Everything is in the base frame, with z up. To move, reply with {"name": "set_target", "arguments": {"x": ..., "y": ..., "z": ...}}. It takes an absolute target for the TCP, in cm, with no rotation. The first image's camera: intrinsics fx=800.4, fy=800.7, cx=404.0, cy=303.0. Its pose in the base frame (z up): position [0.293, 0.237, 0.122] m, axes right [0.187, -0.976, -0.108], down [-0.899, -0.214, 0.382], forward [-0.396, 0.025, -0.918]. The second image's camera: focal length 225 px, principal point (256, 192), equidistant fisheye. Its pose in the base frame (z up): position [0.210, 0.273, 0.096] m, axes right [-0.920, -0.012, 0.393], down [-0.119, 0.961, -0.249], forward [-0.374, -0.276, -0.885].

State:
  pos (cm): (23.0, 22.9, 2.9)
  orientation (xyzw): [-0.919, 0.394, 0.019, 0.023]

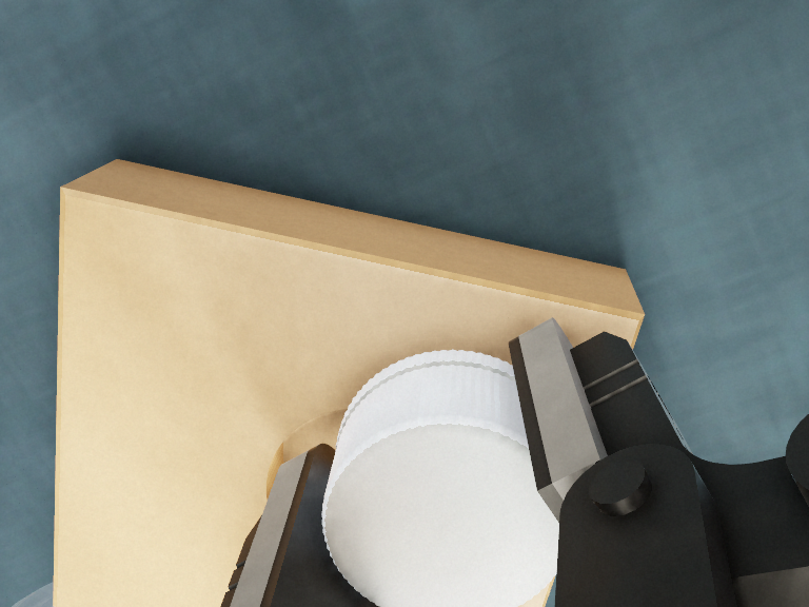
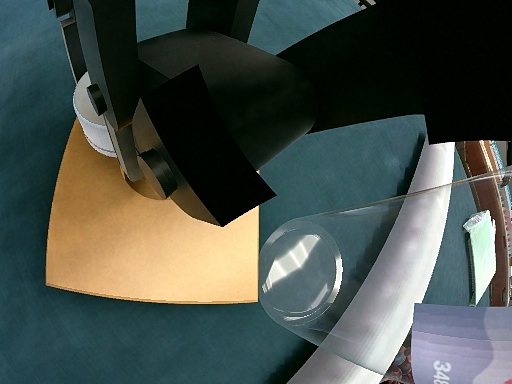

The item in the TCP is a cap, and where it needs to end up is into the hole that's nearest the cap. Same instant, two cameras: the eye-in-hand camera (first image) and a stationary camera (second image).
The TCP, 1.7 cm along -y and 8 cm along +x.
{"name": "set_target", "arguments": {"x": 31.0, "y": 21.2, "z": 2.9}}

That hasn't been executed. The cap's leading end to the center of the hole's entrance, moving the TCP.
{"name": "set_target", "arguments": {"x": 21.4, "y": 23.9, "z": 2.3}}
